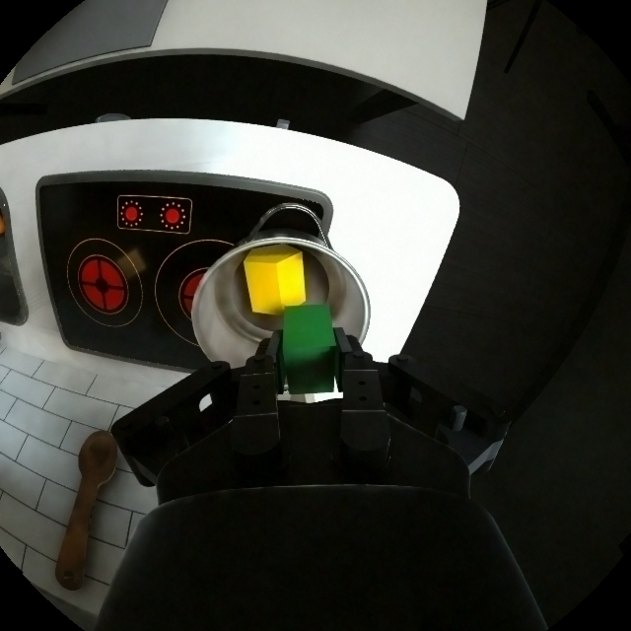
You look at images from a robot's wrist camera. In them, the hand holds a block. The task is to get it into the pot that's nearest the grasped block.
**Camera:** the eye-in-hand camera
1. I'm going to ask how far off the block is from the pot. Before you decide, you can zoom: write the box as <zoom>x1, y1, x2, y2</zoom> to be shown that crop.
<zoom>110, 130, 470, 490</zoom>
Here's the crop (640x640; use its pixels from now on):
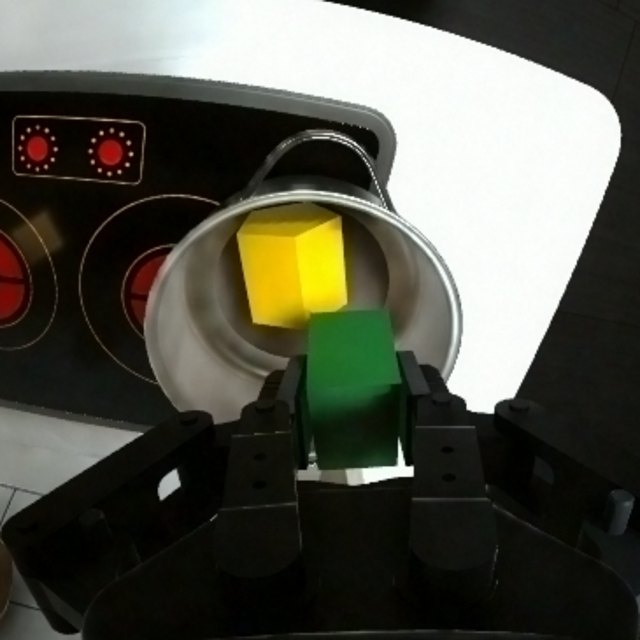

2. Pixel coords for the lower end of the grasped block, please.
[351, 354]

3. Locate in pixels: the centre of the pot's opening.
[304, 350]

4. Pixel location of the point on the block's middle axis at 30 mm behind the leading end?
[354, 414]

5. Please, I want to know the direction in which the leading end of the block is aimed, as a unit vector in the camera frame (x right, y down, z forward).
[-0.06, -0.59, 0.80]

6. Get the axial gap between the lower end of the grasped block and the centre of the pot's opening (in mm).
7.2 mm

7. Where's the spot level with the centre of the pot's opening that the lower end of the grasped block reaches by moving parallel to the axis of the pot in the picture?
[349, 342]

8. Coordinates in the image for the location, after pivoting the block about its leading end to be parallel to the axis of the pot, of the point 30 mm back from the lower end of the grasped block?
[361, 409]

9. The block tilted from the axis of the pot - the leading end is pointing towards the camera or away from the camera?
Towards

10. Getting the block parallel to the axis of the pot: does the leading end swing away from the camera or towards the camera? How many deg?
Away, 4°

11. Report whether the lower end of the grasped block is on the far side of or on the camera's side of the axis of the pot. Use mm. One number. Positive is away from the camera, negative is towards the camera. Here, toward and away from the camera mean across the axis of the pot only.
-1.2

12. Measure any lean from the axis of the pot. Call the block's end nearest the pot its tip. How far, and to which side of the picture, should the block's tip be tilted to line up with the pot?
4° to the left

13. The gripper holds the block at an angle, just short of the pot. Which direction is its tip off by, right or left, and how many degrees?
Right, 4 degrees

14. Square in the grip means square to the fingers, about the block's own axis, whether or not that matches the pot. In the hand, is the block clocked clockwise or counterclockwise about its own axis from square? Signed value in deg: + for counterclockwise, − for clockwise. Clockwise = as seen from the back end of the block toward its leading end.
0

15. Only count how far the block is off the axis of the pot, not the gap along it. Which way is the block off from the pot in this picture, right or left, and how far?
Right, 16.8 mm

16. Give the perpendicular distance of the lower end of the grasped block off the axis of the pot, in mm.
16.8 mm
